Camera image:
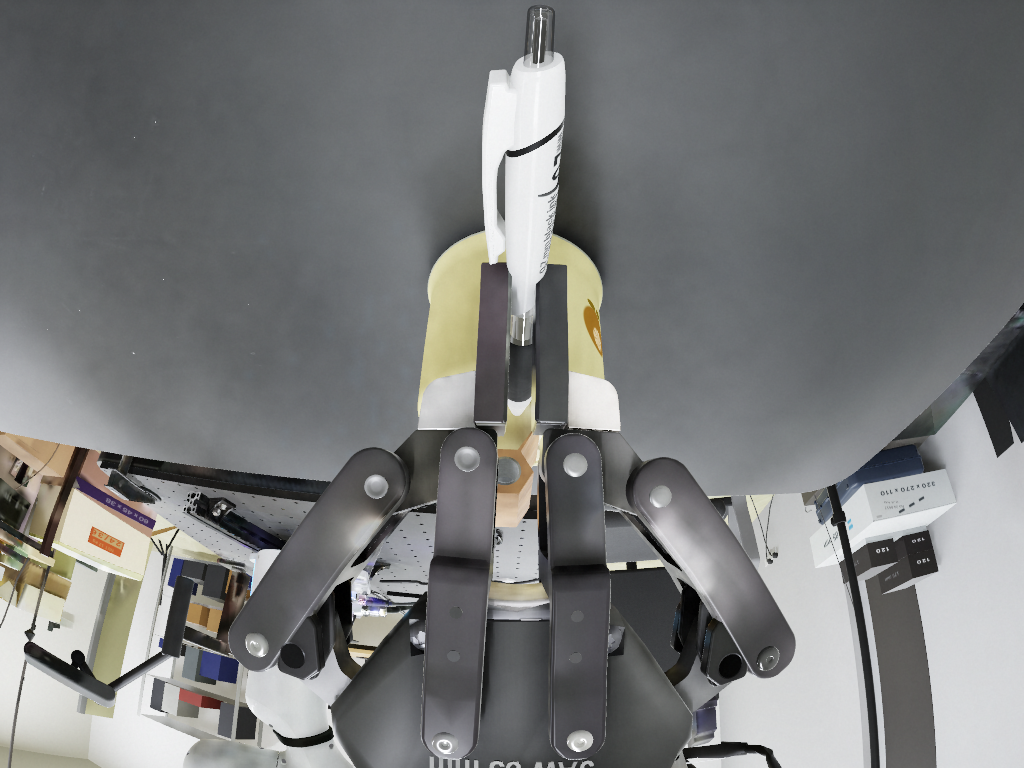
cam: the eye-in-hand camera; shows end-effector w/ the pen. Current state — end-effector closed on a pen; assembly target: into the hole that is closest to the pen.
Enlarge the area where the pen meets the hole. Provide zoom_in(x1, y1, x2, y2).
zoom_in(390, 340, 610, 560)
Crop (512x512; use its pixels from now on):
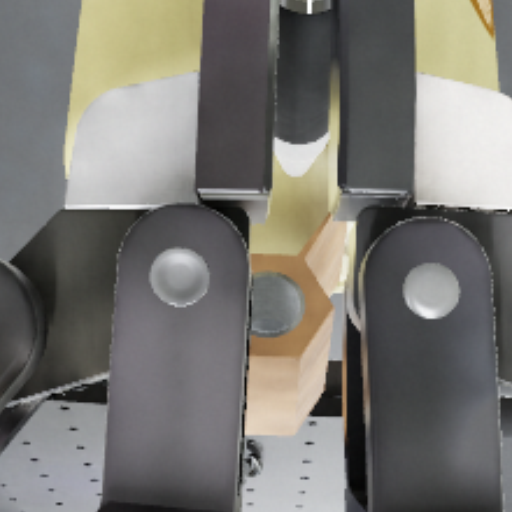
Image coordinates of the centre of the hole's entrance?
(268, 304)
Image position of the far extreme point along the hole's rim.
(269, 275)
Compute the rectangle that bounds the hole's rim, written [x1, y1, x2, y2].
[236, 275, 300, 333]
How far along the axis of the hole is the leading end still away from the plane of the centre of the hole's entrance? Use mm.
29.6 mm
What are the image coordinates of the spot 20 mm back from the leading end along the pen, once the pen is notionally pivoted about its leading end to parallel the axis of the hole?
(299, 89)
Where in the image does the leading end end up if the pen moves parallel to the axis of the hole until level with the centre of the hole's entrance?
(290, 255)
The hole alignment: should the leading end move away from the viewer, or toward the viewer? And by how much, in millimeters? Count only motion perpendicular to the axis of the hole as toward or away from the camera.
toward, 9.8 mm
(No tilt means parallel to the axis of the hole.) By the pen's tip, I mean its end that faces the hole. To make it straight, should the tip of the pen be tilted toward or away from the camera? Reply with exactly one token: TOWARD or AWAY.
TOWARD
